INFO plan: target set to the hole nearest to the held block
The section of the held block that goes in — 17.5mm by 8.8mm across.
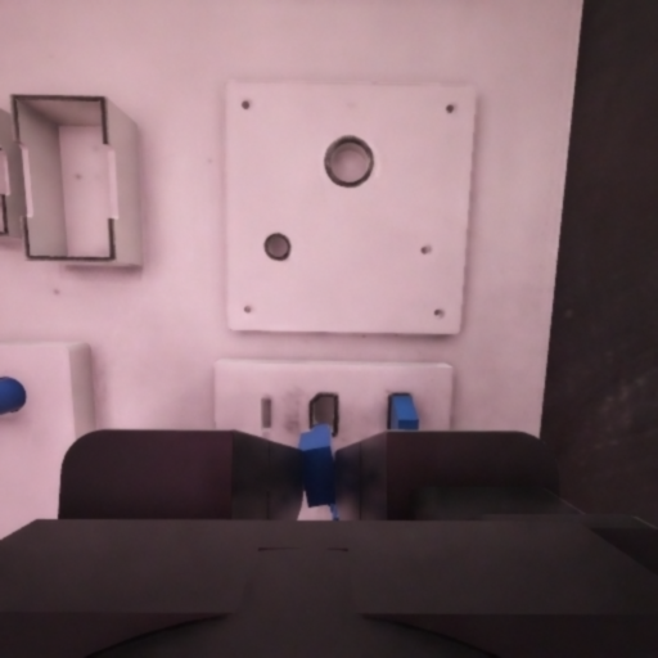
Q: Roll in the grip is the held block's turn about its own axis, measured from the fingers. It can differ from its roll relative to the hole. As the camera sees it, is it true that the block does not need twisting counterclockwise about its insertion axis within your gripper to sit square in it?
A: Yes
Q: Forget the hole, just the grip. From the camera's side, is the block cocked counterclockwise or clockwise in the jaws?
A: counterclockwise
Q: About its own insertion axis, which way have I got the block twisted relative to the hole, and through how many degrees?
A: Counterclockwise, through 11 degrees.
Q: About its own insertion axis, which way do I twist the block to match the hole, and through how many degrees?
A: Clockwise, through 11 degrees.
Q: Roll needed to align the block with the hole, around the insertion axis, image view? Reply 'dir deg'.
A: cw 11
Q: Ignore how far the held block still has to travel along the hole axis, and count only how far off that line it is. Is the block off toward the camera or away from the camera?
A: away from the camera
